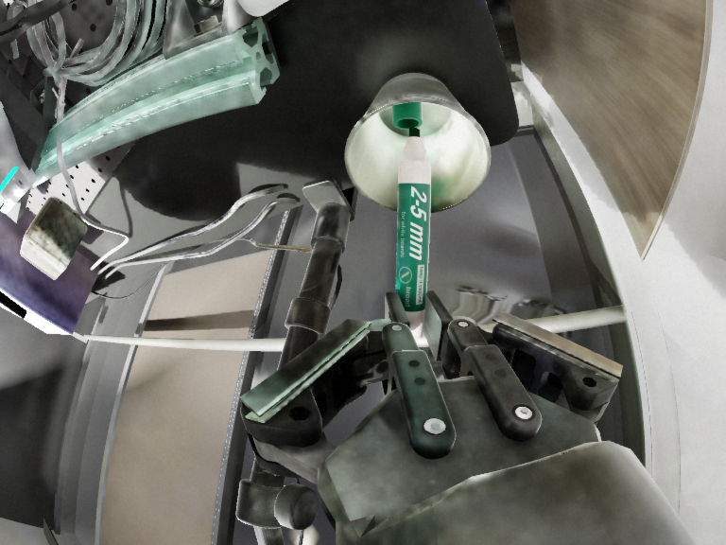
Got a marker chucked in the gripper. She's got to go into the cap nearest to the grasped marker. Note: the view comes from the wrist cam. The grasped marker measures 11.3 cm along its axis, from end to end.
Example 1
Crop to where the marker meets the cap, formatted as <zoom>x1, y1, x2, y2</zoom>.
<zoom>360, 80, 480, 200</zoom>
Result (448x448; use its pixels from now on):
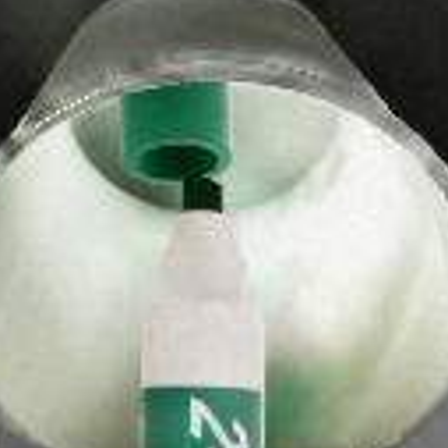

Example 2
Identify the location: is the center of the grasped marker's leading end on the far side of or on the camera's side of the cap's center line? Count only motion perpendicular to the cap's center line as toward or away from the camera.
Camera's side

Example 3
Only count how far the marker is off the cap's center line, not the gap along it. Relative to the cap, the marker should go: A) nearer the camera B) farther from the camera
B

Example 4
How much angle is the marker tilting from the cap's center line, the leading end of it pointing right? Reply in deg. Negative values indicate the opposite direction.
3.7

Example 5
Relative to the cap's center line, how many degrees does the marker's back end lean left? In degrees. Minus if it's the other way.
3.7

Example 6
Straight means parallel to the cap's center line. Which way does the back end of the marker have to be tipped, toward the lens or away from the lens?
Toward the lens

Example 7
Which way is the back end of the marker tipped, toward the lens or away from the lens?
Away from the lens

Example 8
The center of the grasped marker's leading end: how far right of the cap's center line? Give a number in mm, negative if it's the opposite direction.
2.9

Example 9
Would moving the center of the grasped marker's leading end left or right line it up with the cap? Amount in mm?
Left, 2.9 mm

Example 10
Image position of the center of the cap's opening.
(177, 162)

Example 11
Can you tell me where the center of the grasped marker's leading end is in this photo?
(198, 171)

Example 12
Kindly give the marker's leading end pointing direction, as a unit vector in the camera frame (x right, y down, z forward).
[0.01, -0.98, -0.21]

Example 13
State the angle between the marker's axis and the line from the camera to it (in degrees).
75.4 degrees

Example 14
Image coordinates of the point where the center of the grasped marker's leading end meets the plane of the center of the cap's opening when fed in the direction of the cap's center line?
(195, 133)

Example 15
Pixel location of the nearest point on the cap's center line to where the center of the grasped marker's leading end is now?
(180, 199)
